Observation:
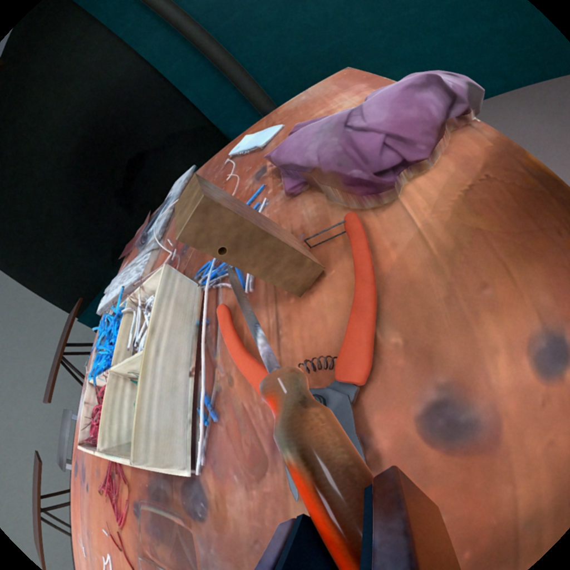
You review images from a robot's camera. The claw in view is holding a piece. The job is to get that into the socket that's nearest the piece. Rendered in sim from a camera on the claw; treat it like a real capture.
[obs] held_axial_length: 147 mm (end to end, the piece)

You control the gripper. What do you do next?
Move the piece 1.7 mm away from the camera. Then slide it straight in.
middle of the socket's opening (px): (222, 251)
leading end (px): (229, 269)
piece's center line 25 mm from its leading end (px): (242, 299)
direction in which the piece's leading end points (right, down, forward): [-0.39, -0.55, 0.74]
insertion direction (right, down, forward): [-0.38, -0.56, 0.73]
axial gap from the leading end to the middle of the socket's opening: 22.4 mm
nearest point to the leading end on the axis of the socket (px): (230, 271)
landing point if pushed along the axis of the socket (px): (221, 248)
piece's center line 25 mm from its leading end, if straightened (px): (242, 300)
